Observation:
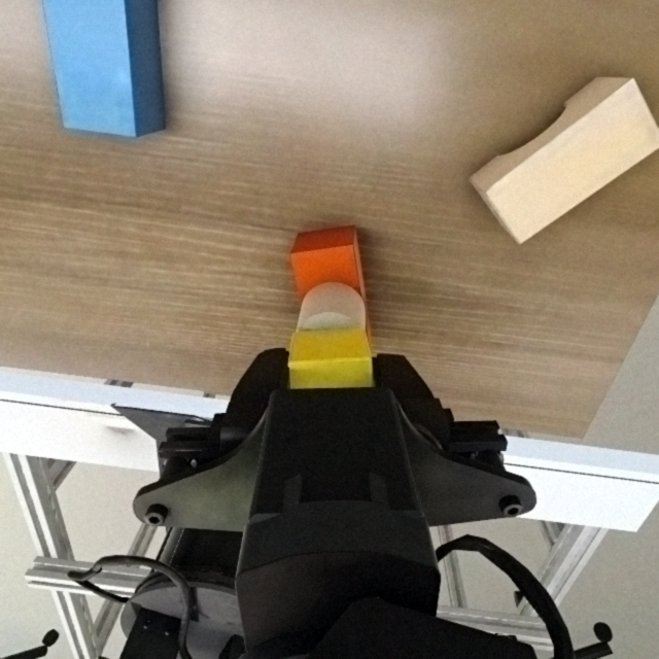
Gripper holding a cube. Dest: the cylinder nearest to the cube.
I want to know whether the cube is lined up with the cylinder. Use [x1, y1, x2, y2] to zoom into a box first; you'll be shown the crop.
[260, 280, 430, 450]
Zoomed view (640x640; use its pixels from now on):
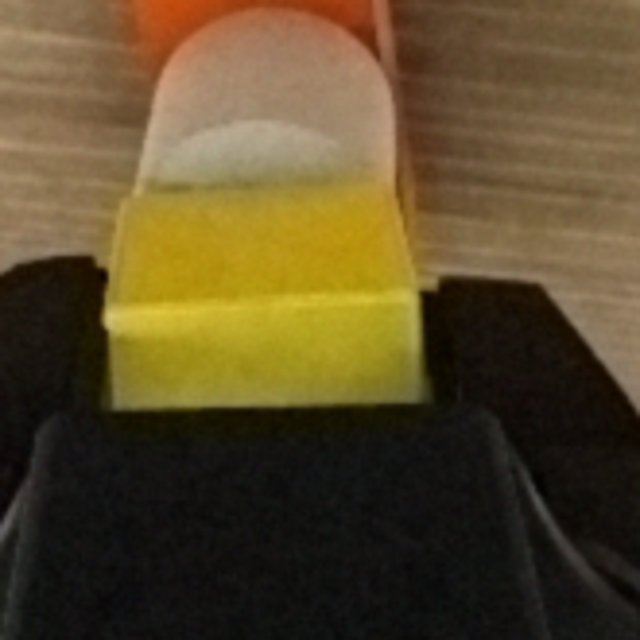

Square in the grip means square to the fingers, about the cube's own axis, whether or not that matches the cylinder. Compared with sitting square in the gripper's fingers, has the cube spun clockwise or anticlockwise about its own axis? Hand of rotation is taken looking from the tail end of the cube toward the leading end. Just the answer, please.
Anticlockwise

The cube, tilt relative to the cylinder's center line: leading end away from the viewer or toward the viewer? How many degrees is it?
10 degrees away

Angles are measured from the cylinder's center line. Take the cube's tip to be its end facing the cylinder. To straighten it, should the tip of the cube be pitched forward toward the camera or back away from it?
The tip should be pitched forward toward the camera.

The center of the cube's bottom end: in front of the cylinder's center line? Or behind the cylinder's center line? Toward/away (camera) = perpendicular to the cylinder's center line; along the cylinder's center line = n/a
Behind
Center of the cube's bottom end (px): (264, 310)
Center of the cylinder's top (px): (260, 241)
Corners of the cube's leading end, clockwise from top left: (119, 193), (394, 178), (400, 421), (140, 434)
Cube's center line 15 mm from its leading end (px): (265, 372)
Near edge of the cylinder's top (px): (272, 121)
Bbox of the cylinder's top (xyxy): [126, 122, 394, 351]
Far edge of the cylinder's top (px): (249, 352)
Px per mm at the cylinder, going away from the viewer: 7.7
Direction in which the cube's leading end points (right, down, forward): [-0.01, -0.35, 0.94]
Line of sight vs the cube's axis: 25 degrees
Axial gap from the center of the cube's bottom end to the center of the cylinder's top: 4.1 mm
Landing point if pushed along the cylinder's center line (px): (266, 289)
